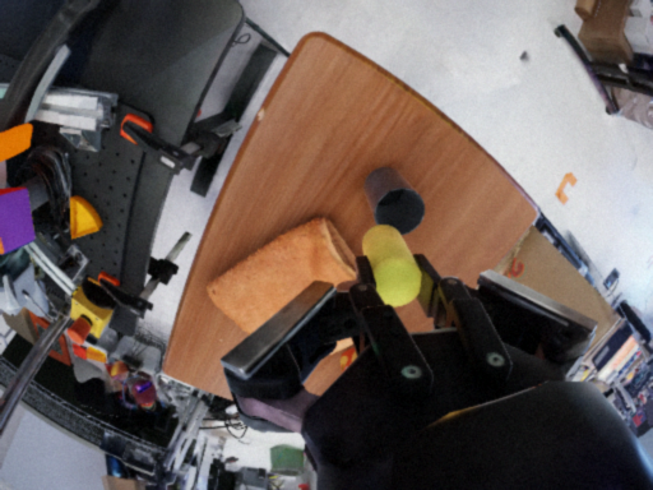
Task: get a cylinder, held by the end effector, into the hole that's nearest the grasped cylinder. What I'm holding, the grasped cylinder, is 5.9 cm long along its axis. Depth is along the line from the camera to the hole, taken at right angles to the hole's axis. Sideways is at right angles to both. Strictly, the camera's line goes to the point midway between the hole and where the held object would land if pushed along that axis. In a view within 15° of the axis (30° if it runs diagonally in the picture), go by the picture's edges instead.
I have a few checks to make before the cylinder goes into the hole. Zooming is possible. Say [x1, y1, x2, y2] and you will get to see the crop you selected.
[250, 140, 460, 350]
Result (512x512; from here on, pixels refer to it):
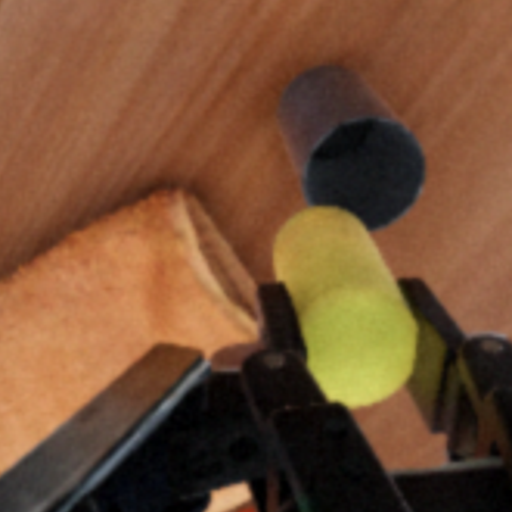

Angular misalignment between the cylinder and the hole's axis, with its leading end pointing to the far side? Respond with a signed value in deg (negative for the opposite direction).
+11

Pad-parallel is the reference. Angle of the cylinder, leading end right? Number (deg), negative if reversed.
+2

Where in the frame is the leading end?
[322, 253]

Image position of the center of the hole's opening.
[365, 177]

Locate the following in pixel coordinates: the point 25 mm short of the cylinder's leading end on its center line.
[334, 287]

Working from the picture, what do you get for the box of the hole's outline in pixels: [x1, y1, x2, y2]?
[305, 119, 422, 231]

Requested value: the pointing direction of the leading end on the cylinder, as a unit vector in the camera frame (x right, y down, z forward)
[0.05, -0.37, 0.93]

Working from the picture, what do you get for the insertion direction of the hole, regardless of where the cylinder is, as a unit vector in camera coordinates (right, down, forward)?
[-0.03, -0.52, 0.85]

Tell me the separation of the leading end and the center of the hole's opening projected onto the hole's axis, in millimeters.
34 mm

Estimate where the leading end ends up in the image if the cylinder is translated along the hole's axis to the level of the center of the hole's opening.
[302, 200]
